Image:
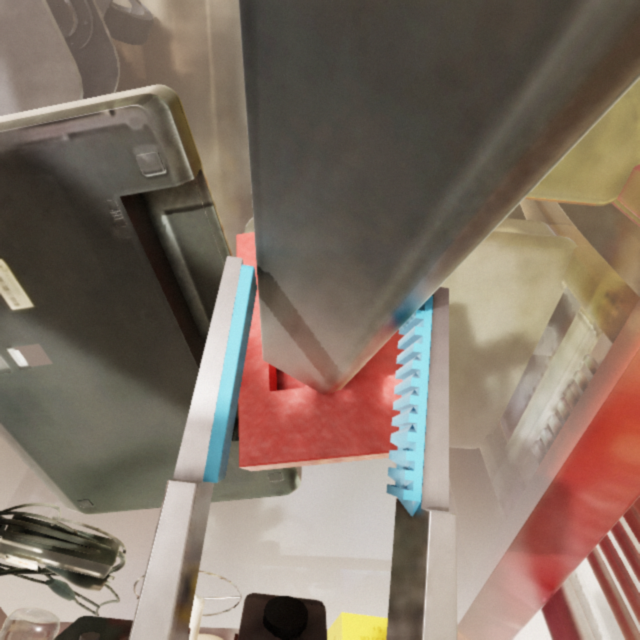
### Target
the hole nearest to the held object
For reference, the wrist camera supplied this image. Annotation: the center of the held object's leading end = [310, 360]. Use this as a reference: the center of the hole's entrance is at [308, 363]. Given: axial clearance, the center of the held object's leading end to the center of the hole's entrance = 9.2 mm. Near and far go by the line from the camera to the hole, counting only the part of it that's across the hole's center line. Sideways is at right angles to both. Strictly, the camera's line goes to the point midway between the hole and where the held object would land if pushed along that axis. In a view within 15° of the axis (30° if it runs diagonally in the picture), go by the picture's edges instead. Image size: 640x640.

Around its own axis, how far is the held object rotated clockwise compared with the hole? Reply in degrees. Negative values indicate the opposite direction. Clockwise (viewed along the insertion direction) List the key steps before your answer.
Across its leading end, its midline runs from [274, 340] to [346, 381]
Matched to the hole, that would run from [269, 362] to [351, 358]
So it's rolled about 34° clockwise
So: 34
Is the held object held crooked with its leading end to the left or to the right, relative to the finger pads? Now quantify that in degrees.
1° left
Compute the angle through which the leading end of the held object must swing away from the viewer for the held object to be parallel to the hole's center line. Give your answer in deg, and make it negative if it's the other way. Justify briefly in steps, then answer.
Leading end at [310, 360]
50 mm back along its center line: [321, 333]
If it were straight, that would be at [289, 322]
The difference has a component of 23.2 px toward the viewer
At about 2.39 px/mm, that's 23.2 / 2.39 = 9.7 mm
Its tail end leans asin(9.7 / 50) = 11° that way, so its leading end points away from the viewer
So: -11
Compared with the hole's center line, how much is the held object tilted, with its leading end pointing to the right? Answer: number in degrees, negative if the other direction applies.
-10
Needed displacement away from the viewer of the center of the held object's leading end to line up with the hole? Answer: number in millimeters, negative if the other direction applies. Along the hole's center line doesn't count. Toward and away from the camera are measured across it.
2.3
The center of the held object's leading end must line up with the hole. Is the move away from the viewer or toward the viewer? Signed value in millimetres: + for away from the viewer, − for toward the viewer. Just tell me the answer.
2.3
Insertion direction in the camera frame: [0.14, 0.37, 0.92]
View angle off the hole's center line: 19°
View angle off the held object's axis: 13°
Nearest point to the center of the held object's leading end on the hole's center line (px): [305, 358]
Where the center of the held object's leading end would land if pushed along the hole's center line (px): [313, 365]
